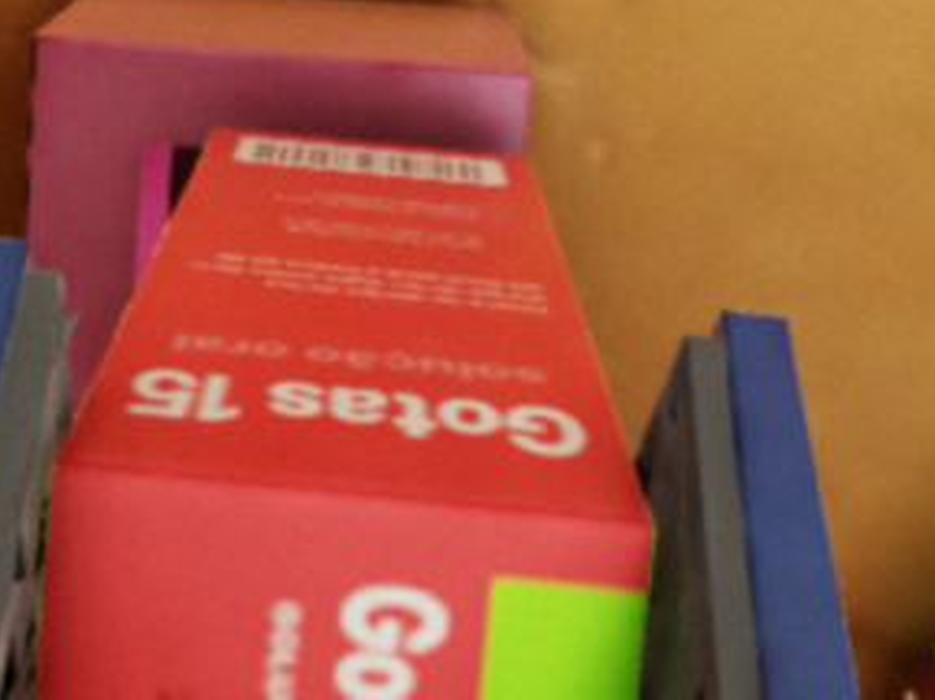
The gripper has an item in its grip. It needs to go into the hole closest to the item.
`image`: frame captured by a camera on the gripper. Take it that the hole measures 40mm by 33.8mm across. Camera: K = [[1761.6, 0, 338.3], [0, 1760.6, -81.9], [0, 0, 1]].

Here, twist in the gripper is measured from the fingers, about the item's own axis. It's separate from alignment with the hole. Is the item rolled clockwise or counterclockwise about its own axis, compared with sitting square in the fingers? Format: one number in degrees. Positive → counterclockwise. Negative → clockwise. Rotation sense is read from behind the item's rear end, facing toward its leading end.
0.7
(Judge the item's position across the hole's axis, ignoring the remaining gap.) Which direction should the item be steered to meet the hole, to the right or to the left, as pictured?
It should be steered to the left.
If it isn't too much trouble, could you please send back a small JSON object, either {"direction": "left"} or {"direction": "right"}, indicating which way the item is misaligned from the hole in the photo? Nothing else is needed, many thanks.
{"direction": "right"}
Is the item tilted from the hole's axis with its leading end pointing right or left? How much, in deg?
0.3 deg left
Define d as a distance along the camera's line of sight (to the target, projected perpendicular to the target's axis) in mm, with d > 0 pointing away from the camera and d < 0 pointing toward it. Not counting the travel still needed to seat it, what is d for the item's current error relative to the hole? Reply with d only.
-4.5
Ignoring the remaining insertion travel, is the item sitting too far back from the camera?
No.
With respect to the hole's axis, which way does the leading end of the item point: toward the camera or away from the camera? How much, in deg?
0.9 deg away
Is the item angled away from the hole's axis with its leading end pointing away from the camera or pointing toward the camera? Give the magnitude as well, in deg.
0.9 deg away
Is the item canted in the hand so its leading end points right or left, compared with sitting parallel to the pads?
right
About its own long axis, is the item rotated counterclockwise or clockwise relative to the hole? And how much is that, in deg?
1.2 deg clockwise
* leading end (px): (354,325)
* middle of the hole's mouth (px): (286,333)
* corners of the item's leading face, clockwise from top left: (213,126), (531,156), (494,522), (181,490)
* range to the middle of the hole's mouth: 19.7 cm
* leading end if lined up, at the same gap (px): (281,357)
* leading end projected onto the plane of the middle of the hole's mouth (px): (356,302)
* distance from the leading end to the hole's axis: 8.4 mm
